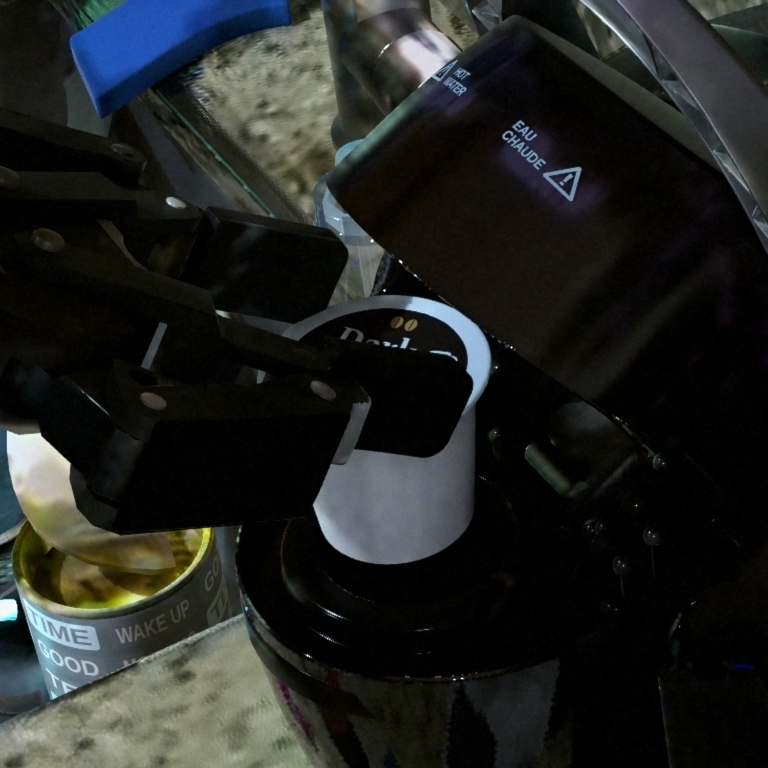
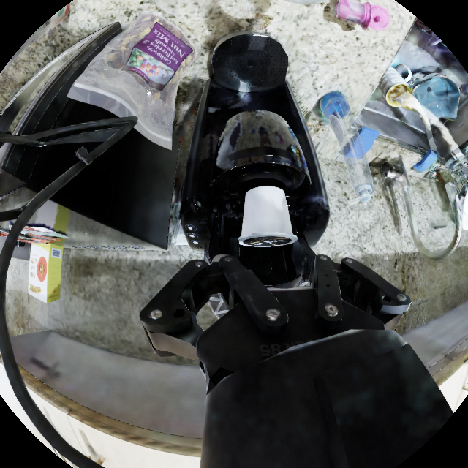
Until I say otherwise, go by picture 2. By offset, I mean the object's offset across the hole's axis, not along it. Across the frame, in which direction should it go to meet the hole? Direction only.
left
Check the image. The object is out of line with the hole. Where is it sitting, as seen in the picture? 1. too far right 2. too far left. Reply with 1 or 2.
1
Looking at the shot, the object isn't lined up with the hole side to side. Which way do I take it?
Left
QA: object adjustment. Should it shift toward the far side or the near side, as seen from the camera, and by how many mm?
Far side, 2.1 mm
